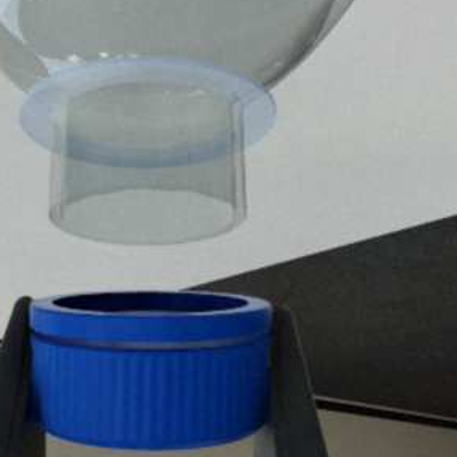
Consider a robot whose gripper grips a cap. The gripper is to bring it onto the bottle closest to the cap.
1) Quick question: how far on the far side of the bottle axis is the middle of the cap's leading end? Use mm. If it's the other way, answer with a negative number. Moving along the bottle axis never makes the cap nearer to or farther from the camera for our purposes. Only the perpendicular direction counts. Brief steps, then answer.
Leading end at (149, 301), bottle at (147, 217)
Gap along the axis ≈ 8.6 mm
Pushed straight on, it lands at (149, 236)
Its miss has a component of 18.7 px away from the camera
Scale that way ≈ 2.41 px/mm
Offset = 18.7 / 2.41 = 7.8 mm
So: 7.8

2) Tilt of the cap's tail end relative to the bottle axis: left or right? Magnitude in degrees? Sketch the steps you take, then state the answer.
Leading end at (149, 301)
10 mm back along its center line: (149, 380)
If it were straight, that would be at (150, 381)
The difference has a component of 0.4 px left
At about 8.04 px/mm, that's 0.4 / 8.04 = 0.0 mm
Its tail end leans asin(0.0 / 10) = 0° that way
So: 0°

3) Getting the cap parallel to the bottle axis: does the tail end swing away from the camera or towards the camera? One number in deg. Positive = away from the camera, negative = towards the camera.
-19
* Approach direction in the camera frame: [0.01, -0.95, 0.31]
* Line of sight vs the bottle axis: 72°
